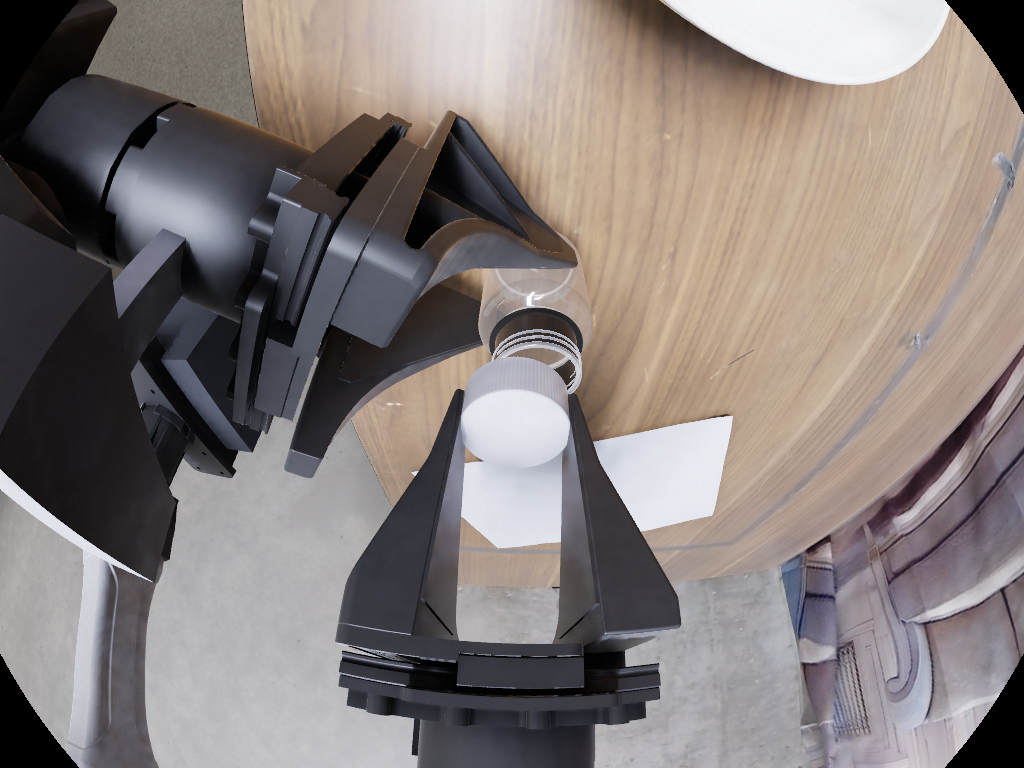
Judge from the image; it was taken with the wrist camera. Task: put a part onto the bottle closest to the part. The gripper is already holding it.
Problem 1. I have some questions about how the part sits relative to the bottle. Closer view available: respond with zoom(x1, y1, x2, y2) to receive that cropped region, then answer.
zoom(420, 230, 680, 490)
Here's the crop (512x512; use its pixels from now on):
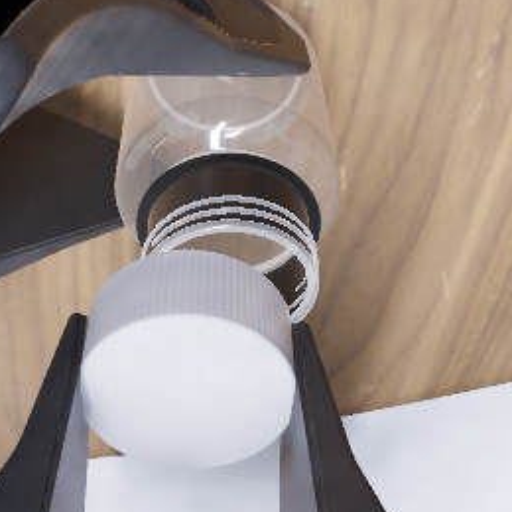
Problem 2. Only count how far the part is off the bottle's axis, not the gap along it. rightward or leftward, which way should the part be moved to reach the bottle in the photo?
rightward
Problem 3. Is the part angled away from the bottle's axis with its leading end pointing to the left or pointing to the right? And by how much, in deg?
0°
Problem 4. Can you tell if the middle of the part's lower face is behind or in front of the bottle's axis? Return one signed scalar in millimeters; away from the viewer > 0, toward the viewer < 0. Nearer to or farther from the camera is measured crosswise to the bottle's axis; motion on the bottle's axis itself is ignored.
4
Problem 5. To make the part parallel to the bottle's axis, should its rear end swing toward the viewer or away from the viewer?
Away
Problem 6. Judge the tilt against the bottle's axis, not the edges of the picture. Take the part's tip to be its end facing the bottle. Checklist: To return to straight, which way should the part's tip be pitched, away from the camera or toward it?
The tip should be pitched 9° toward the camera.
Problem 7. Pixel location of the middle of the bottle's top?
(229, 291)
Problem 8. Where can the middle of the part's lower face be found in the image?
(185, 327)
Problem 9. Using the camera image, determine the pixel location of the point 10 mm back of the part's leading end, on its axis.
(183, 365)
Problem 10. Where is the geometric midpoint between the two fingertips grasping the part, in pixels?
(195, 339)
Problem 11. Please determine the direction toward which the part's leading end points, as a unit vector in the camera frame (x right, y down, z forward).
[0.04, -0.63, 0.77]
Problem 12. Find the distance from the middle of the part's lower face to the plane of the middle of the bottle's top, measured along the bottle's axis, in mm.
5
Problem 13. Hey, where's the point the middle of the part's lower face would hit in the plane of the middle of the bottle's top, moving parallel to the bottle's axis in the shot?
(186, 306)
